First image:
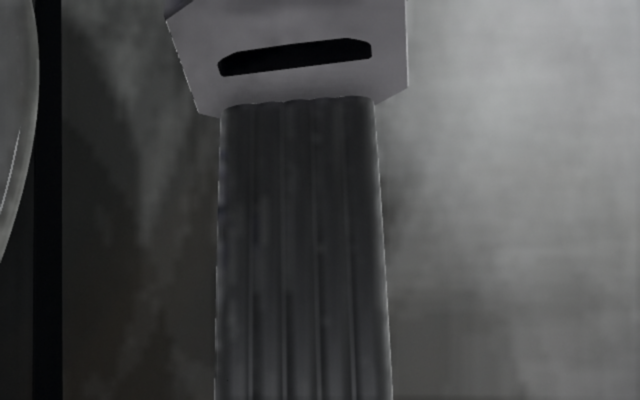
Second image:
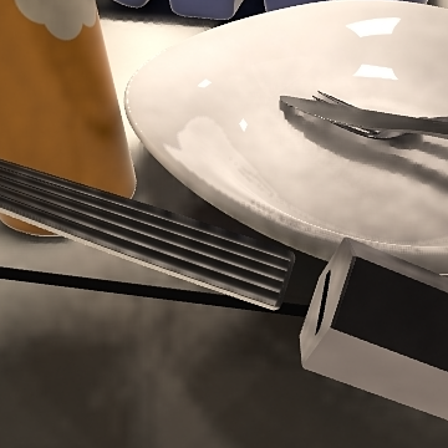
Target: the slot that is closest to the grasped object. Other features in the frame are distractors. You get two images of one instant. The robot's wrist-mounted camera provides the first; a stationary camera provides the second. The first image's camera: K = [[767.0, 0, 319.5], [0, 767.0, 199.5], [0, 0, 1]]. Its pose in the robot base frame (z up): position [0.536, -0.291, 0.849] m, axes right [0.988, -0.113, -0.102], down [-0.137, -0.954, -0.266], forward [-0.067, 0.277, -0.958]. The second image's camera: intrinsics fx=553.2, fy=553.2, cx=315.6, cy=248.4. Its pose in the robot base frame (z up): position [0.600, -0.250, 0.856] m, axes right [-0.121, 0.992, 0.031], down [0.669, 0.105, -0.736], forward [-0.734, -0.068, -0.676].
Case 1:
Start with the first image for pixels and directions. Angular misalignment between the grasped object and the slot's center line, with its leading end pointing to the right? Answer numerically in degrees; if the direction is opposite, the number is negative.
+1.4

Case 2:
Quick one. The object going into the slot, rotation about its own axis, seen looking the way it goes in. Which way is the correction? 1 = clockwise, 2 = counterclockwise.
2

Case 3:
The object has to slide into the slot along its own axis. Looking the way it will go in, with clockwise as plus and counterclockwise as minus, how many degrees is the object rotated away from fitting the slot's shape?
+1.5°

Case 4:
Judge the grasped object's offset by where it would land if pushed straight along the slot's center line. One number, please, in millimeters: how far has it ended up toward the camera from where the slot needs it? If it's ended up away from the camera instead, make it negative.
+1.5 mm

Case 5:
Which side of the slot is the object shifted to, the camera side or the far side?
The camera side, 1.5 mm.

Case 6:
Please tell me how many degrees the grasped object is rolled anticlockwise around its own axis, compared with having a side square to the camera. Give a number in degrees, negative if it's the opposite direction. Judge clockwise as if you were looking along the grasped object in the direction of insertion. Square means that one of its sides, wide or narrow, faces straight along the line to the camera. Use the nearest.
+5.5

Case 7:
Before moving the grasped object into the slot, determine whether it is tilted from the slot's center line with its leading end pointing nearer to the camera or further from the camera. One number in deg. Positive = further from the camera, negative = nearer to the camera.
-6.4

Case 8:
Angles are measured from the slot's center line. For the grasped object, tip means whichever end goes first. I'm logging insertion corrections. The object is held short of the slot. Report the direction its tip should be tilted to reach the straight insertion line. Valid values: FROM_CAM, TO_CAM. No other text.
FROM_CAM
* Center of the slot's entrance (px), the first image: [293, 56]
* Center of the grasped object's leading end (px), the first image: [297, 100]
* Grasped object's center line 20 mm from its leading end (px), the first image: [301, 300]
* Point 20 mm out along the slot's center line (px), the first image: [302, 217]
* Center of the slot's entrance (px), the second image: [324, 299]
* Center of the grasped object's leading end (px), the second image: [288, 280]
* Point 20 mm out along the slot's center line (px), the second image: [224, 261]
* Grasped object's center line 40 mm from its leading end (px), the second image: [78, 210]
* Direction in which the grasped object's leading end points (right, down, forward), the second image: [0.95, 0.32, 0.06]
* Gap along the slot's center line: 7.7 mm
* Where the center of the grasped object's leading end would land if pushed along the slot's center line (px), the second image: [326, 295]
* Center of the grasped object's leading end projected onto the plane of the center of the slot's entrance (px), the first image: [294, 44]

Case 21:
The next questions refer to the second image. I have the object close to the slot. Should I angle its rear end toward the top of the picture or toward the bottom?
Top

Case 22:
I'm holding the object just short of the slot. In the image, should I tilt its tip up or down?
Down
